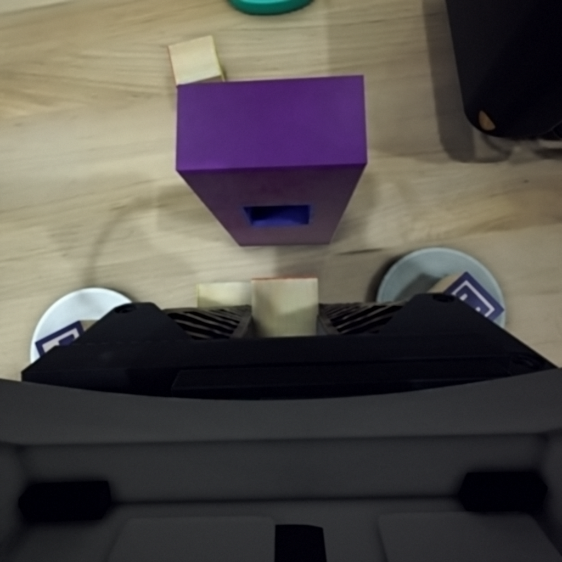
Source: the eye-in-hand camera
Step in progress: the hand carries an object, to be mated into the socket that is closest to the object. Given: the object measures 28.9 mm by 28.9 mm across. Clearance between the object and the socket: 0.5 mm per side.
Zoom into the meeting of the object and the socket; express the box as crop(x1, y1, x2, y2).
crop(200, 160, 390, 350)
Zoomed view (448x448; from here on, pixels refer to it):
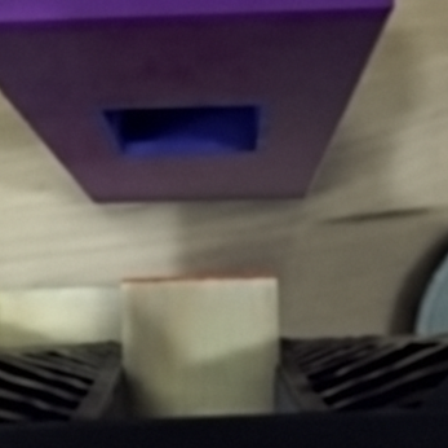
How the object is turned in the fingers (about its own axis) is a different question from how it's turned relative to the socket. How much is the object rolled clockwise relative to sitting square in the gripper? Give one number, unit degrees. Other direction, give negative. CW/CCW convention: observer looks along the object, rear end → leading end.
+1
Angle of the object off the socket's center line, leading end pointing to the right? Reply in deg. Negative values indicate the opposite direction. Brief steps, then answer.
Leading end at [198, 283]
20 mm back along its center line: [201, 381]
If it were straight, that would be at [200, 381]
The difference has a component of 1.5 px to the right
At about 4.93 px/mm, that's 1.5 / 4.93 = 0.3 mm
Its rear end leans asin(0.3 / 20) = 1° that way, so its leading end points to the left
Final answer: -1
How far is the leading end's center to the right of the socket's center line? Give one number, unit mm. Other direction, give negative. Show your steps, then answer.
Leading end at [198, 283], socket at [185, 132]
Gap along the axis ≈ 30.7 mm
Pushed straight in, it lands at [196, 137]
Its miss has a component of 11.1 px to the right
Scale that way ≈ 4.81 px/mm
Offset = 11.1 / 4.81 = 2.3 mm
Final answer: +2.3
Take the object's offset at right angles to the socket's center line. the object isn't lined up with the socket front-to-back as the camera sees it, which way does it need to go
forward, toward the camera
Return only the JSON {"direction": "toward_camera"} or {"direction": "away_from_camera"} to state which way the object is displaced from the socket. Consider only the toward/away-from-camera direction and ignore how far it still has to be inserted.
{"direction": "away_from_camera"}
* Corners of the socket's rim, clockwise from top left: [101, 109], [261, 104], [255, 151], [123, 155]
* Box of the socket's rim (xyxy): [101, 104, 261, 155]
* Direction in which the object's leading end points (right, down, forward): [-0.03, -1.00, 0.09]
